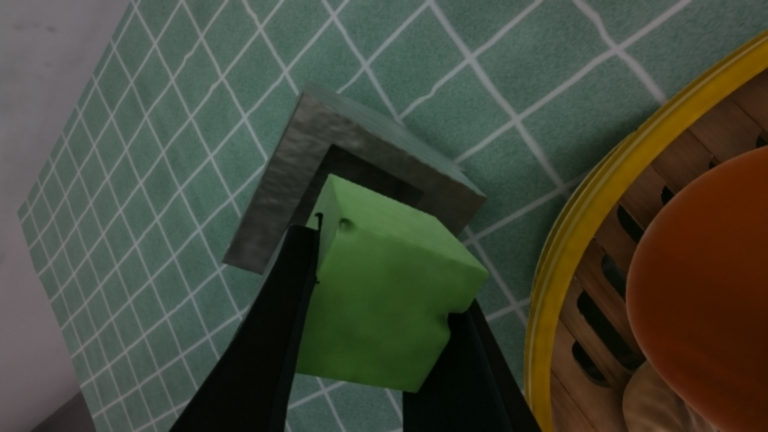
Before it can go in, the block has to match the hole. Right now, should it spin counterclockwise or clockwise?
clockwise

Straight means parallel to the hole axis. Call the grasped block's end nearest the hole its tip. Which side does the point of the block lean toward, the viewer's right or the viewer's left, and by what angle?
The viewer's left, 5°

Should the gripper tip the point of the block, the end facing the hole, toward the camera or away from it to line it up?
Toward the camera

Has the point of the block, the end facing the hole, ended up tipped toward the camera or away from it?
Away from it

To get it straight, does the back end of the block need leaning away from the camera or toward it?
Away from the camera

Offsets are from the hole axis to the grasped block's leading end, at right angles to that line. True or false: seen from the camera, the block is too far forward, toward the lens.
True

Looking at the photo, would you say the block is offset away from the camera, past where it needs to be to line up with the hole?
No
